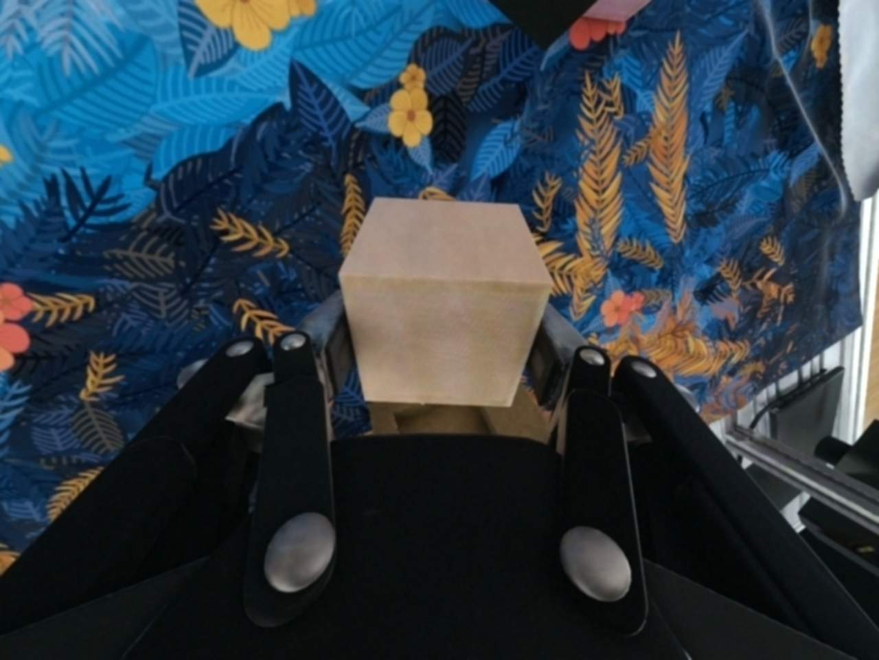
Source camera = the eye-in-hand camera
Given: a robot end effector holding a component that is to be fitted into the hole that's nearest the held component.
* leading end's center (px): (439,352)
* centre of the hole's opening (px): (448,436)
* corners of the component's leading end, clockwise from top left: (385,310), (494,315), (510,407), (364,401)
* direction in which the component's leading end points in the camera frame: [-0.04, 0.74, 0.68]
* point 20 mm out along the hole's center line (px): (446,420)
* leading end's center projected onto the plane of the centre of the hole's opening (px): (448,435)
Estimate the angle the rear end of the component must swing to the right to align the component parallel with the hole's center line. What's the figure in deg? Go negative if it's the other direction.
-7
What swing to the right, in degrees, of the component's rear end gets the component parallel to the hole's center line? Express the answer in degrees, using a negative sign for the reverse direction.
-7
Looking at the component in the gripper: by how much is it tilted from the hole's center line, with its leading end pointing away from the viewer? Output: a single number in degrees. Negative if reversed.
-1
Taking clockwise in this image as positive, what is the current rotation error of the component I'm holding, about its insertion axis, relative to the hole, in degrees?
+20°
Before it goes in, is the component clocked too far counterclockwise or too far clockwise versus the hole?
clockwise
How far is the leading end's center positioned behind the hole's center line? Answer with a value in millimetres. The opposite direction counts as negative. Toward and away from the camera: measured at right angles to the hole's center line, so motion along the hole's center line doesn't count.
1
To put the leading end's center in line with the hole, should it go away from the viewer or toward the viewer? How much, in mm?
toward, 1 mm
